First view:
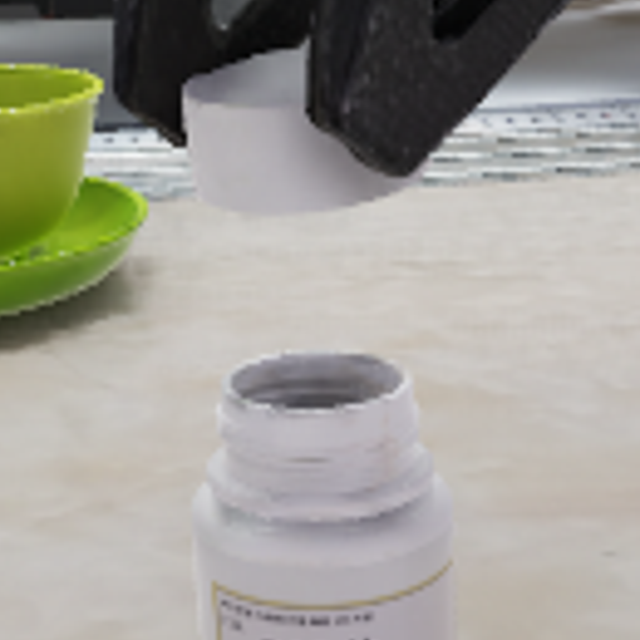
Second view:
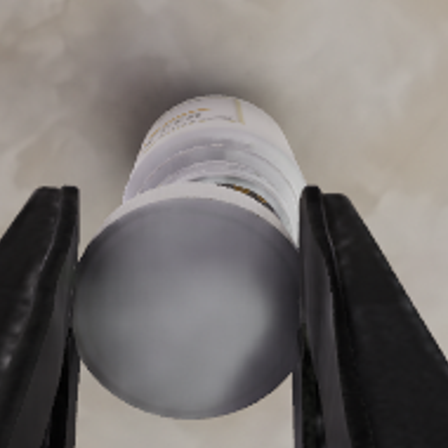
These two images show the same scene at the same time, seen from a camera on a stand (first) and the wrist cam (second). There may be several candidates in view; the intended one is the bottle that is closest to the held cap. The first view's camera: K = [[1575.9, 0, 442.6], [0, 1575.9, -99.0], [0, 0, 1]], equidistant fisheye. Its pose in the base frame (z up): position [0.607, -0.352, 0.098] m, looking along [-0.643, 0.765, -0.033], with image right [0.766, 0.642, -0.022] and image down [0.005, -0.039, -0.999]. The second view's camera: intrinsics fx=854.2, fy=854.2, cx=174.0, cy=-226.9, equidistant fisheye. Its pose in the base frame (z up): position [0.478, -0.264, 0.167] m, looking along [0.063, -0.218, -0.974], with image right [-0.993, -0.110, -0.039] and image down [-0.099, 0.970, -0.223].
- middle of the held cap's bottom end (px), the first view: (312, 175)
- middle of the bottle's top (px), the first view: (316, 378)
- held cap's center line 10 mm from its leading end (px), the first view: (302, 95)
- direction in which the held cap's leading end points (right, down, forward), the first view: [0.10, 0.99, 0.13]
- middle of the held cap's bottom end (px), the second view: (192, 287)
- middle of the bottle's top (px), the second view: (217, 246)
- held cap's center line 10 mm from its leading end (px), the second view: (190, 307)
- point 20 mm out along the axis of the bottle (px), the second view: (218, 291)
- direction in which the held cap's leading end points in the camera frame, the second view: [0.03, 0.34, 0.94]
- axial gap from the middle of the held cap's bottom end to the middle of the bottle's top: 27 mm
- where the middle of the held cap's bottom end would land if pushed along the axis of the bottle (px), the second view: (195, 226)
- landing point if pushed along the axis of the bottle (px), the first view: (320, 391)
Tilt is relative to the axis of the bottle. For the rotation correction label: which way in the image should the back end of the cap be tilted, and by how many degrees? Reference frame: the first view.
Right, 4.8°
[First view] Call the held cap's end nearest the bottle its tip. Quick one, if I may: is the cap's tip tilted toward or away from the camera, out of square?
Away
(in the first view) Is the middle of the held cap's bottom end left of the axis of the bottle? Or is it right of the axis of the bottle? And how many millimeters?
0 mm
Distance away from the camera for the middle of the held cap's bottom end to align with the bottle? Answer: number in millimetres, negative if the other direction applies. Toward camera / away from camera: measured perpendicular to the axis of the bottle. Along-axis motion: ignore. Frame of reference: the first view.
5
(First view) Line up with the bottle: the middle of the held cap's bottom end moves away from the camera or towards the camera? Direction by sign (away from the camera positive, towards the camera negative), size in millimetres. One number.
5
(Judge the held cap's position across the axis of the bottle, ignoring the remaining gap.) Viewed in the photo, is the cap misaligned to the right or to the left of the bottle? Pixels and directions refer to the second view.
Left
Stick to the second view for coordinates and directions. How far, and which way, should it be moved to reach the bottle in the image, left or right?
3 mm right
